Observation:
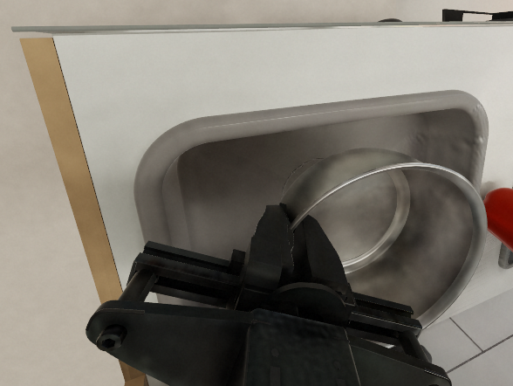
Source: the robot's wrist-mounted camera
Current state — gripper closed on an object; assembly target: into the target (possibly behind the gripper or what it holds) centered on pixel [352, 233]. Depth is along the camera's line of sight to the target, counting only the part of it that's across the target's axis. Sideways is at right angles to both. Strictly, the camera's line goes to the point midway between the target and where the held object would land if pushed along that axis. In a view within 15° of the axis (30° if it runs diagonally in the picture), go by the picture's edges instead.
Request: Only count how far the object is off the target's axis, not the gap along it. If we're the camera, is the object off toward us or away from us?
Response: toward us

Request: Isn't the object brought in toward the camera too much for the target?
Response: Yes

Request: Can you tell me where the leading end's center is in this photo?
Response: [344, 213]

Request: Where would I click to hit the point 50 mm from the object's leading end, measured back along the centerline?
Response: [387, 271]

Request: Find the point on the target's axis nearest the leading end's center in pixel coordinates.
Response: [357, 238]

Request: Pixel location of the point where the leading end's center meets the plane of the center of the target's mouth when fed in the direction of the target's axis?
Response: [340, 208]

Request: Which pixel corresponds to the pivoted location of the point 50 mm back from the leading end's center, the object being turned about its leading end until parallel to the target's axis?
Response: [395, 265]
